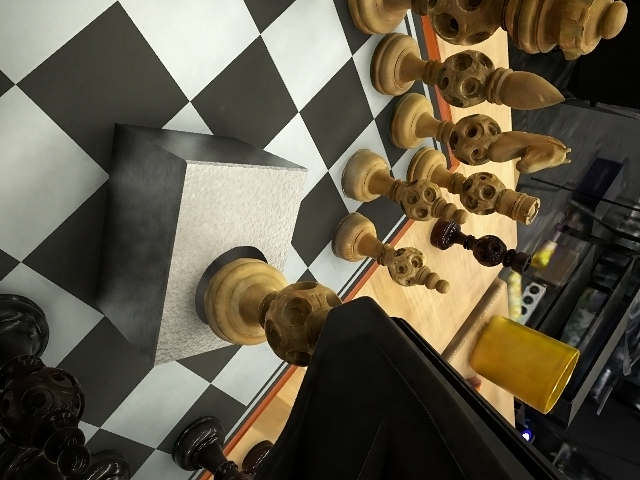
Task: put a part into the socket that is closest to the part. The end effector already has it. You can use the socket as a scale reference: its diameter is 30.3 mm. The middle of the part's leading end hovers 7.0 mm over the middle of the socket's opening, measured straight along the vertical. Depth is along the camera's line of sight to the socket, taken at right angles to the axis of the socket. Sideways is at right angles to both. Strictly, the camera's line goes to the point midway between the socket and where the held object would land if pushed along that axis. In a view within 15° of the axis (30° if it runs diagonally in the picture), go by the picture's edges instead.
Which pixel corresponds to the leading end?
(244, 300)

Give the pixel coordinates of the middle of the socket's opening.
(233, 286)

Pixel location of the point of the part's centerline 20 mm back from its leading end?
(270, 308)

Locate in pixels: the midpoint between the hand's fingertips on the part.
(366, 312)

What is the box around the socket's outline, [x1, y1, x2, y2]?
[194, 246, 268, 326]

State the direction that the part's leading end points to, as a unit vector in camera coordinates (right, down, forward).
[-0.52, -0.01, 0.85]

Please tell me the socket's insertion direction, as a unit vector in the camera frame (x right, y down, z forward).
[-0.70, -0.38, 0.61]

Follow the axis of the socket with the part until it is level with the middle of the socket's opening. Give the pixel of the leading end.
(232, 291)

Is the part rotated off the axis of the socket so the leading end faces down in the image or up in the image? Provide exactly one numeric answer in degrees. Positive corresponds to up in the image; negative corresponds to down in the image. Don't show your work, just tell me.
-8

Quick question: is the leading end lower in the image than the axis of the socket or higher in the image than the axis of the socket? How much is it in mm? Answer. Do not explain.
1.5 mm lower

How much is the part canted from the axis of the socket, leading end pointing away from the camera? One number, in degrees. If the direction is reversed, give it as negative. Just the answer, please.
+27
